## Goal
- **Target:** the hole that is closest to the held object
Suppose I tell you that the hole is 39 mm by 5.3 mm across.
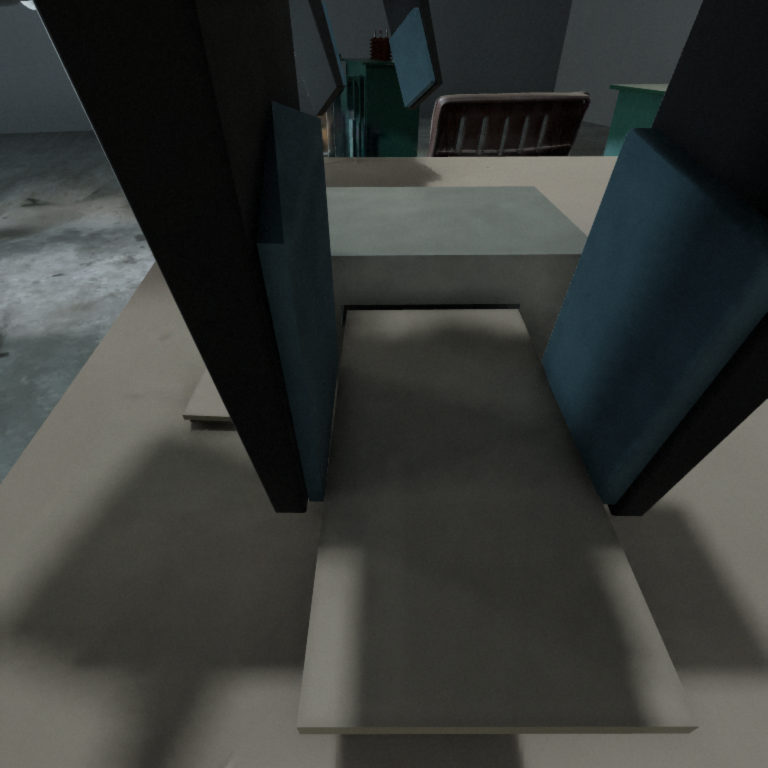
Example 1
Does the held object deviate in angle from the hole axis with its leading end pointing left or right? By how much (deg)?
Right, 1 degree
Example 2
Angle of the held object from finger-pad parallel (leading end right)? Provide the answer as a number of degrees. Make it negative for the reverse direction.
0
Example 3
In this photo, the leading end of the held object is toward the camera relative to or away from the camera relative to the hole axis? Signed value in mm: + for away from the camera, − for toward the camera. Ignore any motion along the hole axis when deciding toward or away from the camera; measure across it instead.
-1.8
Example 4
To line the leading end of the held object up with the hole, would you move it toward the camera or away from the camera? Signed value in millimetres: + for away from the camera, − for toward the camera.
1.8
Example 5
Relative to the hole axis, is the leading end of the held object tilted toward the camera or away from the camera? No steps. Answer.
Toward
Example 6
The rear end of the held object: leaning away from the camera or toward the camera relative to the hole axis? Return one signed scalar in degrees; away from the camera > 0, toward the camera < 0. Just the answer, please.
2
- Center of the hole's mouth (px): [429, 315]
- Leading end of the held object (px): [432, 314]
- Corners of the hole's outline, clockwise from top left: [340, 305], [520, 303], [516, 325], [341, 326]
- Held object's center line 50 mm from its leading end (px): [463, 519]
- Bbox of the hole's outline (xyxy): [340, 303, 520, 326]
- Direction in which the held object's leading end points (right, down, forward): [0.00, -0.64, 0.77]
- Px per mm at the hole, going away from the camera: 4.0
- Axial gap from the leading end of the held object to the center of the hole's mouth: 3.0 mm
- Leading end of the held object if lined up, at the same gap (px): [431, 322]
